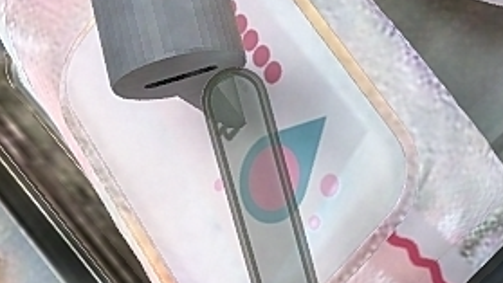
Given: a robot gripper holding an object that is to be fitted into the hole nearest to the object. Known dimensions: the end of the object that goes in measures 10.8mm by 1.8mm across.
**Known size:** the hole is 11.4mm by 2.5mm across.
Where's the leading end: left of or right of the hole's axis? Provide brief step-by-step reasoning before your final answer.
Leading end at [225, 68], hole at [180, 77]
Gap along the axis ≈ 0.5 mm
Pushed straight in, it lands at [224, 65]
Its miss has a component of 45.5 px right
Scale that way ≈ 6.73 px/mm
Offset = 45.5 / 6.73 = 6.8 mm
So: Right

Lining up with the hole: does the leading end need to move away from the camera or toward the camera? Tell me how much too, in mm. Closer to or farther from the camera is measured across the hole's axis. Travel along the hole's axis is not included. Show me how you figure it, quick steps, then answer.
Leading end at [225, 68], hole at [180, 77]
Gap along the axis ≈ 0.5 mm
Pushed straight in, it lands at [224, 65]
Its miss has a component of 1.2 px toward the camera
Scale that way ≈ 1.98 px/mm
Offset = 1.2 / 1.98 = 0.6 mm
So: 0.6 mm away

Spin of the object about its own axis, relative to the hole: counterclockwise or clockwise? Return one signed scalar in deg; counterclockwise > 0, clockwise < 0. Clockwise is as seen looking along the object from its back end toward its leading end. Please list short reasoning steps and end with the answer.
Across its leading end, its midline runs from [203, 76] to [248, 61]
Matched to the hole, that would run from [200, 75] to [250, 61]
So it's rolled about 19° counterclockwise
So: 19

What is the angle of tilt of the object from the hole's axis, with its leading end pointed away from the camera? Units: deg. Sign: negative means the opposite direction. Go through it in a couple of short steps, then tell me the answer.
If it were straight, the object would be seen about 73° from end-on
It's seen about 84° from end-on
Its back end leans 84 - 73 = 11° away from the camera, so its leading end points toward the camera
So: -11

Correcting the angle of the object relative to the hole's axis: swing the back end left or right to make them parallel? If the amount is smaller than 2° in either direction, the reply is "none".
none

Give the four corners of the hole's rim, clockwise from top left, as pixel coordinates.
[142, 86], [215, 64], [219, 68], [147, 89]

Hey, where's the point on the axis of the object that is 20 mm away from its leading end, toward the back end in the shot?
[262, 197]

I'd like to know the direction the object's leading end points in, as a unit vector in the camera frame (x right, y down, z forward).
[-0.27, -0.96, -0.01]

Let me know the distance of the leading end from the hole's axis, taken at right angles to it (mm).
6.8
